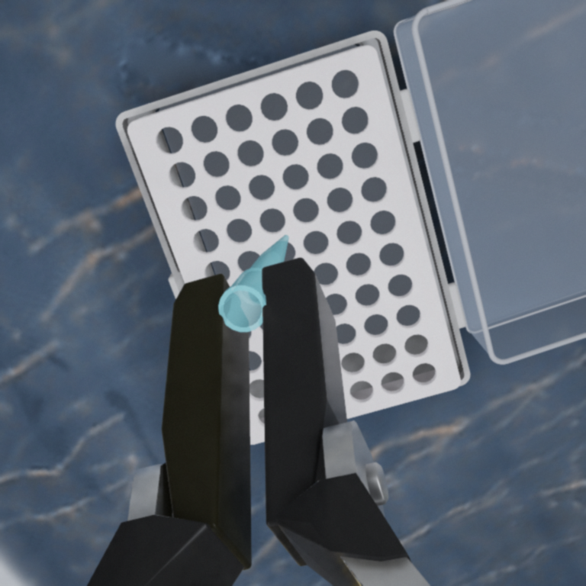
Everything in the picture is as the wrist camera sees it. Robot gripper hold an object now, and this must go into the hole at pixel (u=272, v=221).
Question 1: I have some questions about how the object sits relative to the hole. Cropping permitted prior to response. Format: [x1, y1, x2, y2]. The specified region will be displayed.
[220, 170, 330, 280]
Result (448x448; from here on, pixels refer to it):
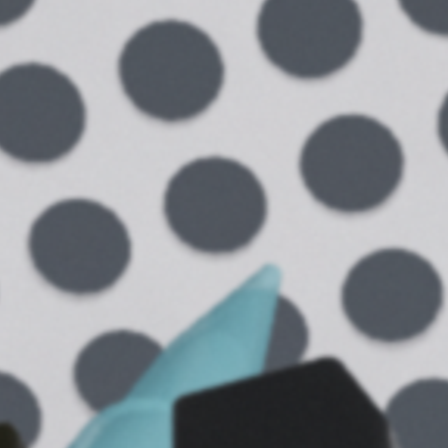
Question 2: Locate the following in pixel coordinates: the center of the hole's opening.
[214, 208]
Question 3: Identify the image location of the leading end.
[270, 275]
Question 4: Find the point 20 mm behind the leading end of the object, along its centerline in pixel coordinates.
[232, 336]
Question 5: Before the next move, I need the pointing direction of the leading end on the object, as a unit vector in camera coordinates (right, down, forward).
[0.11, -0.27, 0.96]
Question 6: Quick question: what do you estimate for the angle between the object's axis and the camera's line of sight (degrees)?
13
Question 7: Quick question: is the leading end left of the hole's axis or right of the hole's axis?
right
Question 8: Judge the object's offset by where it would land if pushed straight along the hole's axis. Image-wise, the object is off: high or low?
Low
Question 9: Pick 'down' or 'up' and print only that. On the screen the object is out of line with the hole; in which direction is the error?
down
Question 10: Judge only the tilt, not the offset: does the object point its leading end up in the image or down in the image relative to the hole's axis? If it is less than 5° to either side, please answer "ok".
ok
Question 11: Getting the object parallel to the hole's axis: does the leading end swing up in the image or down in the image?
up
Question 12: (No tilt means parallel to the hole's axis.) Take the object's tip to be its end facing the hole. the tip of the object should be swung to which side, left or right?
left
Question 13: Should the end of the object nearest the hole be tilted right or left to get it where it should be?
left
